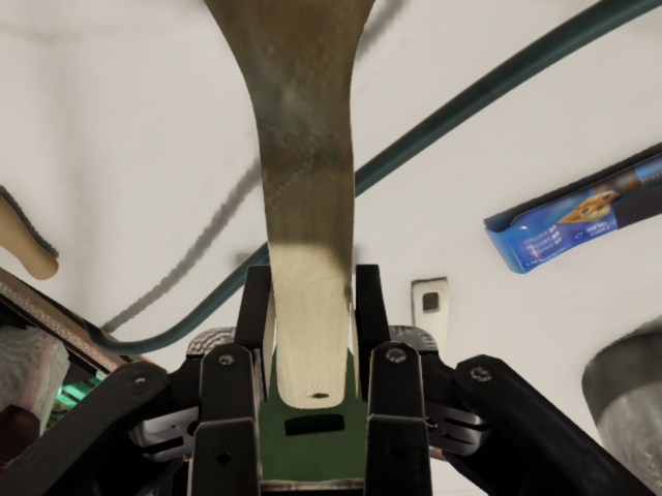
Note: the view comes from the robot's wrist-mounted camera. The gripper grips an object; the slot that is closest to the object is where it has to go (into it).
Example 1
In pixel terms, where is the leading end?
(313, 402)

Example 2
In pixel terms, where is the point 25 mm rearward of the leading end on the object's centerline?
(312, 383)

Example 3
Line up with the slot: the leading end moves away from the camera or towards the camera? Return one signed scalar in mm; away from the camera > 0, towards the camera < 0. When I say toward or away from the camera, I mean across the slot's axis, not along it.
0.4

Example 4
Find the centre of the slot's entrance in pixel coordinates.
(314, 423)

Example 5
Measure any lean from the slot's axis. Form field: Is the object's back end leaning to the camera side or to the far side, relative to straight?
The back end leans 7° to the camera side.

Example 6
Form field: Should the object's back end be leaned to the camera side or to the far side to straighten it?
The back end should be leaned 7° to the far side.

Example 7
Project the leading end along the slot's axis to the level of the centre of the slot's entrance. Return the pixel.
(313, 424)

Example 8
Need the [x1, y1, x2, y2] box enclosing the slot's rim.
[284, 413, 345, 435]

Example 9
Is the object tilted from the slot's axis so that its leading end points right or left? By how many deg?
1 deg right

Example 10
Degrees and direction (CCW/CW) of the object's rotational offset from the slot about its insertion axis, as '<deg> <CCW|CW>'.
5 CW

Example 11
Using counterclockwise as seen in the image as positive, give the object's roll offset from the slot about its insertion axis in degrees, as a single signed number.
-5

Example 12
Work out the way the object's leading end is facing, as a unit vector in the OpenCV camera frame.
[-0.01, 0.56, 0.83]
